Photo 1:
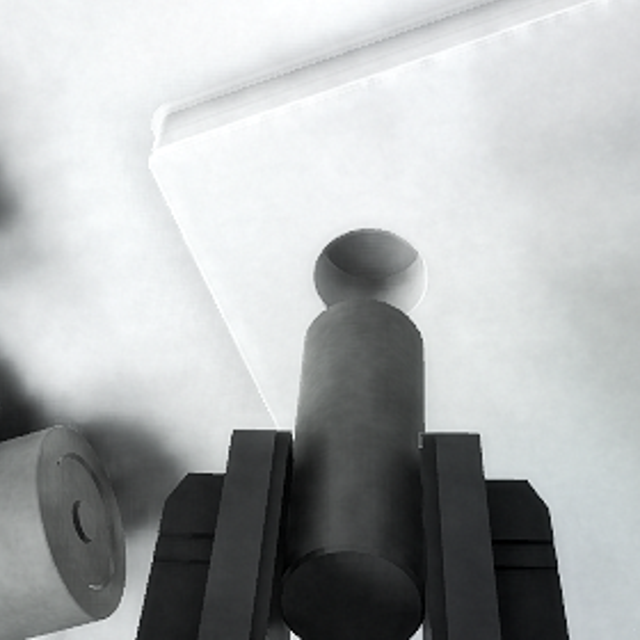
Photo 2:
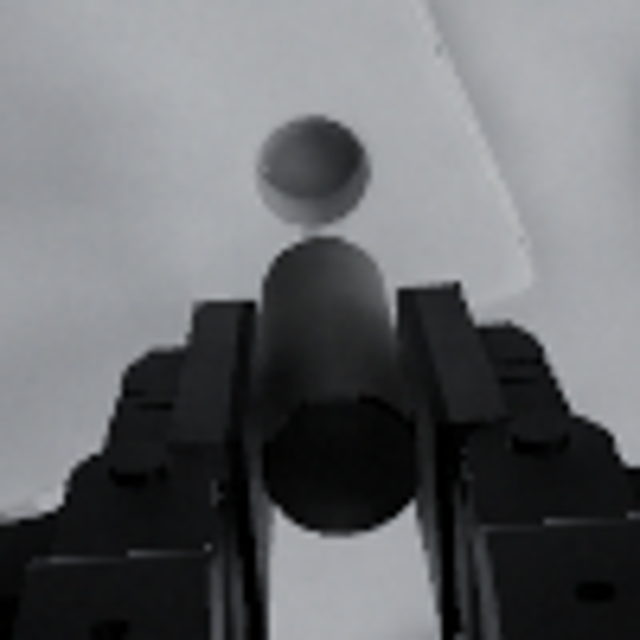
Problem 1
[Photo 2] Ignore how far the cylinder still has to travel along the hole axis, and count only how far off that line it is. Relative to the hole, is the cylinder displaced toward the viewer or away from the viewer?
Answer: Away from the viewer
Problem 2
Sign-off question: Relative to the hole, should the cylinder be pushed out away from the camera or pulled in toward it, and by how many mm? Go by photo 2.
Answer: In toward the camera, 7 mm
